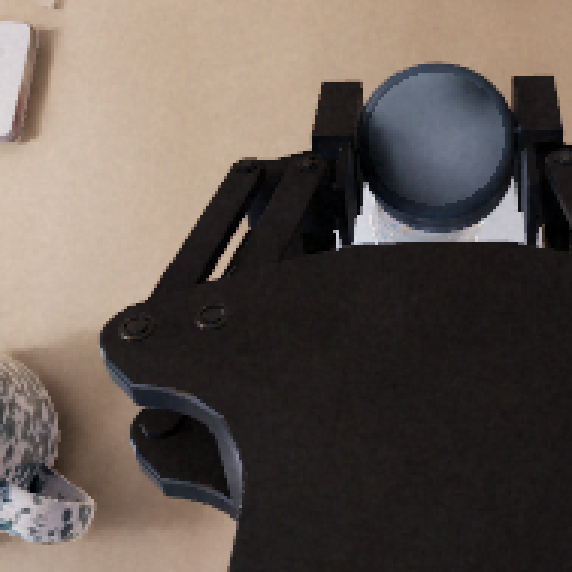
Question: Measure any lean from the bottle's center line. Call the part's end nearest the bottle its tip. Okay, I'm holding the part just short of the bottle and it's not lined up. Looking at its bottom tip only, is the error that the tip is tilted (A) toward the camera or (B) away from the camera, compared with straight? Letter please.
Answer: B
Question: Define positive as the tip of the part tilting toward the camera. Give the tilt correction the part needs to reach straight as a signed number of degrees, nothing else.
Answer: 6
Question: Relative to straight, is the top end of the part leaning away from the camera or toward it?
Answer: It leans 6 degrees toward the camera.
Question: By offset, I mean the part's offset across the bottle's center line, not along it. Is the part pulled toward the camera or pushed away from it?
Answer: pulled
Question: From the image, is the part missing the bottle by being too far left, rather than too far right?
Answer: No
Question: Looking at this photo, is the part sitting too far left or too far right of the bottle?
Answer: It's sitting too far right.
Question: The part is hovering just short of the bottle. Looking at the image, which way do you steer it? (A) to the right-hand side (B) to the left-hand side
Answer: B
